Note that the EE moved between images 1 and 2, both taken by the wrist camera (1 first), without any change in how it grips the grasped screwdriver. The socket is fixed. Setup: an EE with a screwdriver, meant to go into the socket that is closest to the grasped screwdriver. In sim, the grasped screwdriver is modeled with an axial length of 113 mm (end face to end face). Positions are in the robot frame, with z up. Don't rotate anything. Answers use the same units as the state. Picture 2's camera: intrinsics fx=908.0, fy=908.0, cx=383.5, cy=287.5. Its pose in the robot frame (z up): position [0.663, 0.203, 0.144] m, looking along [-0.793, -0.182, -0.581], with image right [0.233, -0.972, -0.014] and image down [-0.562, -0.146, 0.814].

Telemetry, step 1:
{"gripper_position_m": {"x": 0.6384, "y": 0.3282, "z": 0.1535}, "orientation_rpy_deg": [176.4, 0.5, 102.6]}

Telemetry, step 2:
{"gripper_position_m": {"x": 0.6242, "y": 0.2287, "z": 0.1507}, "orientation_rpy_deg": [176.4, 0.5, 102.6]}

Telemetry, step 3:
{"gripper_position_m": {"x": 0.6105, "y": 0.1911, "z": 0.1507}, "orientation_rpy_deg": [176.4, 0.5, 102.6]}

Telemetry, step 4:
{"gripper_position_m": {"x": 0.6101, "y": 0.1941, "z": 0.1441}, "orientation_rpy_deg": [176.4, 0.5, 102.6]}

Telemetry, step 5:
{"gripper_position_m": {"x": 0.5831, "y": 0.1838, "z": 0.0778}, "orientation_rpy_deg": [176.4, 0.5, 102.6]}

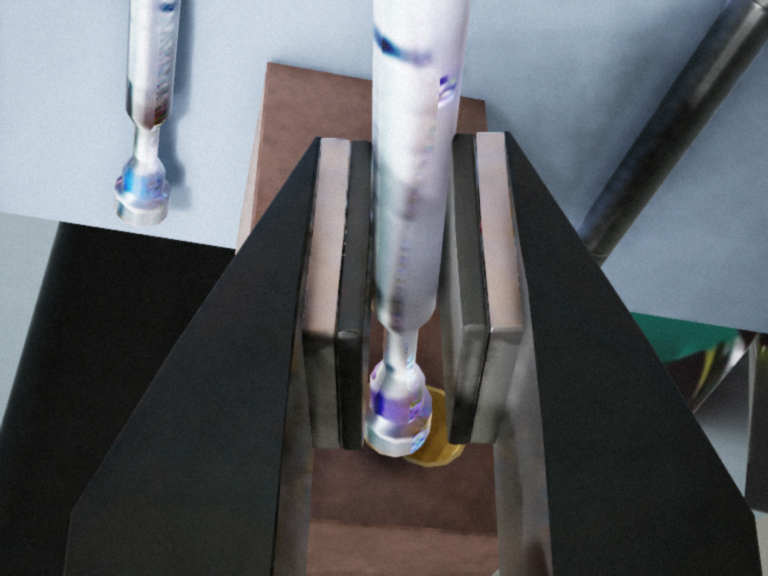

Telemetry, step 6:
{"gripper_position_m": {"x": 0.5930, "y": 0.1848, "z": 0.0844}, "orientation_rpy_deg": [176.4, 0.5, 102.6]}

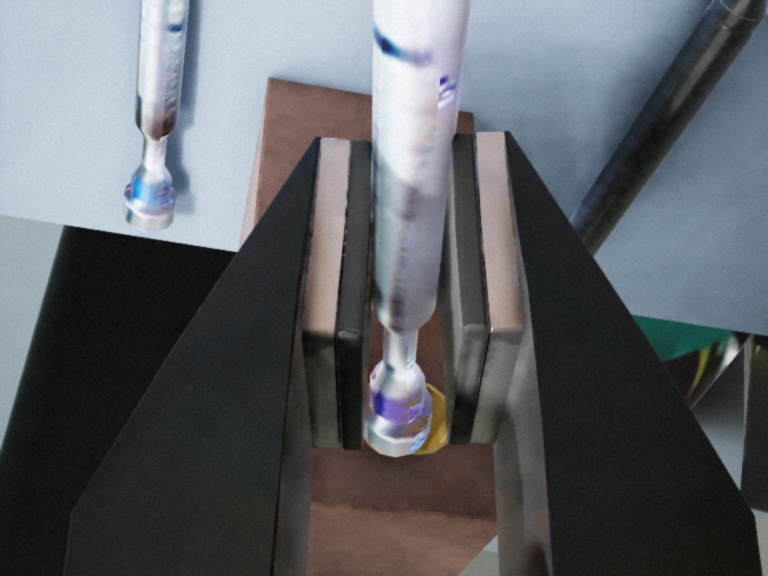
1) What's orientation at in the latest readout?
[176.4, 0.5, 102.6]
